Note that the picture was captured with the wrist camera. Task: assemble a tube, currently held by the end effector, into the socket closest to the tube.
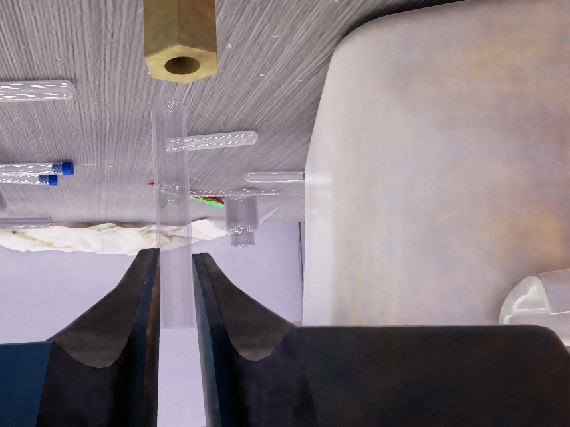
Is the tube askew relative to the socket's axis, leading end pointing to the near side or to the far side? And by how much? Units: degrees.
Near side, 0.2°
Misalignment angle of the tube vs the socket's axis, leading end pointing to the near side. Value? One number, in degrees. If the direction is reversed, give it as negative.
+0.2
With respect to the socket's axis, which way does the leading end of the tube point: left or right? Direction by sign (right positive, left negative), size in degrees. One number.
-1.0
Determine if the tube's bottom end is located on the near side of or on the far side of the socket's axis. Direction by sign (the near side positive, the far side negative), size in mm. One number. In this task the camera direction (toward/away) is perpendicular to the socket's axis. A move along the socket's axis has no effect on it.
+3.9
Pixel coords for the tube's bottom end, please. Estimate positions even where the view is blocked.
(167, 95)
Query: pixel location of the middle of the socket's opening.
(182, 66)
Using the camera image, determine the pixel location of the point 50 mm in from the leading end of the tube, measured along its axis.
(174, 242)
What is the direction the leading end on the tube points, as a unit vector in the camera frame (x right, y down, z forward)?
[-0.05, -1.00, 0.07]
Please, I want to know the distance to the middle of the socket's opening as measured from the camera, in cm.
17.2 cm
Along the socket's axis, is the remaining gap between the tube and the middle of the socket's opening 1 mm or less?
No
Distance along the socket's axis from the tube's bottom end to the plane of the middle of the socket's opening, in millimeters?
12.3 mm
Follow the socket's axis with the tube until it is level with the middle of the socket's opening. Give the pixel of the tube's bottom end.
(166, 60)
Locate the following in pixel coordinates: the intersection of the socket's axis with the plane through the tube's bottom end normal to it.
(183, 100)
